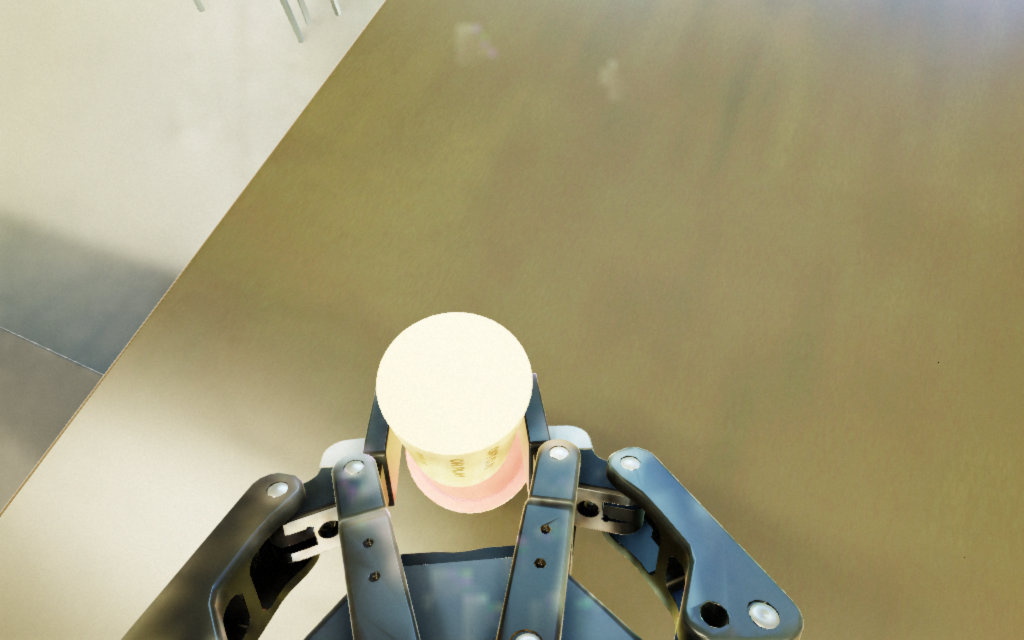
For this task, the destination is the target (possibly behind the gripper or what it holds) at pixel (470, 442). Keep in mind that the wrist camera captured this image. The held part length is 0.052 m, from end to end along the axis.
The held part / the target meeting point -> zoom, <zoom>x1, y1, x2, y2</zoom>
<zoom>330, 340, 560, 570</zoom>
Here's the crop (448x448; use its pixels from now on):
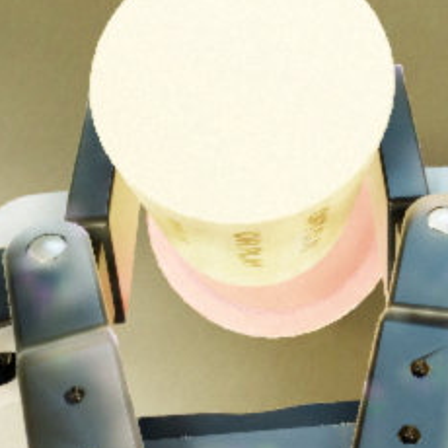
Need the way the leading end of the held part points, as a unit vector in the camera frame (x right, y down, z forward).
[-0.04, 0.51, 0.86]
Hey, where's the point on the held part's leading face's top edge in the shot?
[259, 97]
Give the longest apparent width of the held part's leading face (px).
197 px
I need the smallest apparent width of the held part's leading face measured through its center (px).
187 px
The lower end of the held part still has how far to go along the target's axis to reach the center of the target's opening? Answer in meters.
Unclear when looking along the axis: roughly 0.016 to 0.041 m. A side view would settle it.
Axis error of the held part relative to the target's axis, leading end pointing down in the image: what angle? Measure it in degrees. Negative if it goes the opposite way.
7
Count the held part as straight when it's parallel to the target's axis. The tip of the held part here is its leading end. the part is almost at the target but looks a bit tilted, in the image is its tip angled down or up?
its tip is angled down.
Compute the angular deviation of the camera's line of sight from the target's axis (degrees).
13°
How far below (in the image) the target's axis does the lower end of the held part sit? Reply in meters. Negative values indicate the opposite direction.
0.002
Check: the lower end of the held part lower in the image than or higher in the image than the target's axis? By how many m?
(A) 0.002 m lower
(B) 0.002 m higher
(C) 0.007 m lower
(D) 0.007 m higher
A
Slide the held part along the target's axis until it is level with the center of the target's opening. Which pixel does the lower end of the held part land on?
[267, 211]
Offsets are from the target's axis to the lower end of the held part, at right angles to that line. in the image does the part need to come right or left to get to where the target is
right
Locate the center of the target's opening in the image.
[274, 200]
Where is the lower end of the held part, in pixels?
[255, 188]
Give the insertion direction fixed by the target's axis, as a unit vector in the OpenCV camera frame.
[0.03, 0.40, 0.92]
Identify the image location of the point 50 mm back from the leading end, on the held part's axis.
[243, 80]
